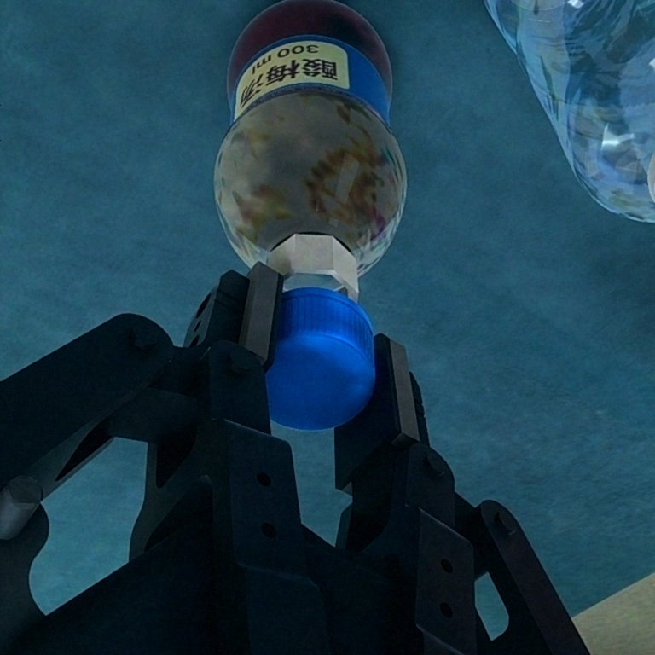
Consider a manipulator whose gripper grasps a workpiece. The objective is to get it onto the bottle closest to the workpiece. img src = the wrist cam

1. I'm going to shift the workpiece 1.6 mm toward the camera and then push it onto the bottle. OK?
No. Swing the workpiece's tail end 6° away from the camera, pivoting on its leading end. Then make that move, and push it straight on.
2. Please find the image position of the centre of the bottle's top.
(310, 305)
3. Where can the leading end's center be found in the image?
(311, 339)
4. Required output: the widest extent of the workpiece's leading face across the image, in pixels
124 px
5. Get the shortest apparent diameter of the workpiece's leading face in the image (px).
100 px
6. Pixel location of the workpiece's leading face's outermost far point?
(311, 386)
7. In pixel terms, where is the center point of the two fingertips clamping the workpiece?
(309, 344)
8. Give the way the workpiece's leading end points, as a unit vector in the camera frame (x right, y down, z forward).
[-0.01, -0.58, 0.82]
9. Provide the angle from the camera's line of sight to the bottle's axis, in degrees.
40°
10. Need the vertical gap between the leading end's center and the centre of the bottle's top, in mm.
11.0 mm
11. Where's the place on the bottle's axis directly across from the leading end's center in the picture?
(311, 334)
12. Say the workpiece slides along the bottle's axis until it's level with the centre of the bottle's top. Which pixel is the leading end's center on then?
(310, 310)
